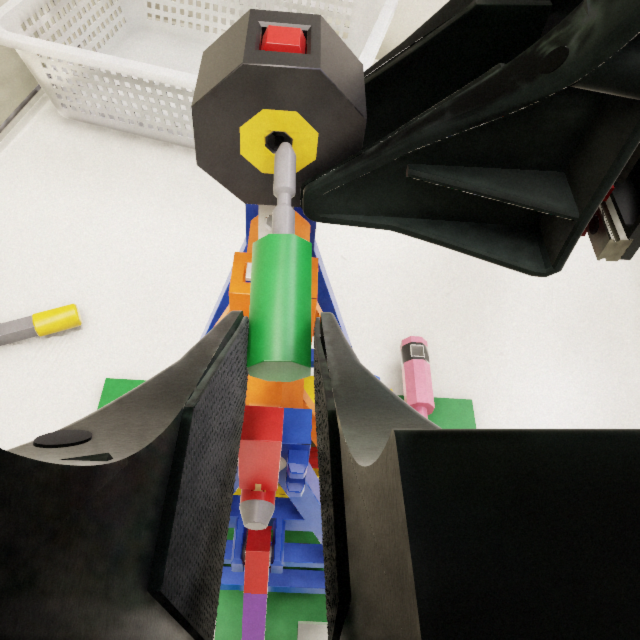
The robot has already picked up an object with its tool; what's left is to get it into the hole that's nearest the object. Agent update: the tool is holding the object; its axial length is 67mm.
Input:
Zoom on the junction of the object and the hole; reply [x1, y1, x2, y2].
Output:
[210, 80, 370, 240]
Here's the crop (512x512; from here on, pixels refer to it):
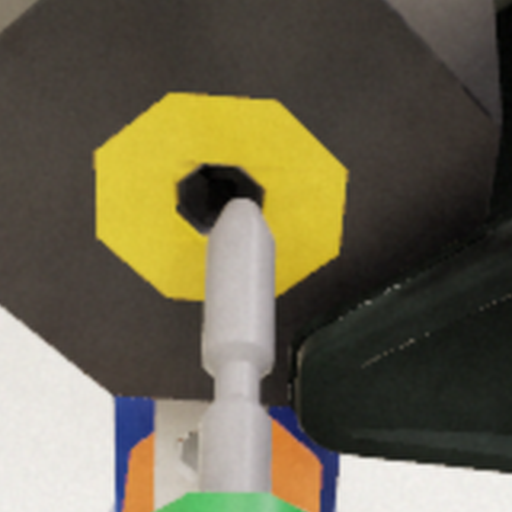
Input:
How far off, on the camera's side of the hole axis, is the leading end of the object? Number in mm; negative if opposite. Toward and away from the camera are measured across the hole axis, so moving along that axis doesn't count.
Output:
+2
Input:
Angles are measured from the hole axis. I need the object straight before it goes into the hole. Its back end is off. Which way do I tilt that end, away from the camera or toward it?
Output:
Toward the camera.
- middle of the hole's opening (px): (220, 203)
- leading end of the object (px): (242, 207)
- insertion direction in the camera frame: [0.00, -0.80, 0.60]
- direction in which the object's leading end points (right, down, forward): [0.00, -0.92, 0.40]
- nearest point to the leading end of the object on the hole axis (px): (219, 226)
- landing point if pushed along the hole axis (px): (243, 184)
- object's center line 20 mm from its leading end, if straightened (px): (234, 361)
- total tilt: 13°
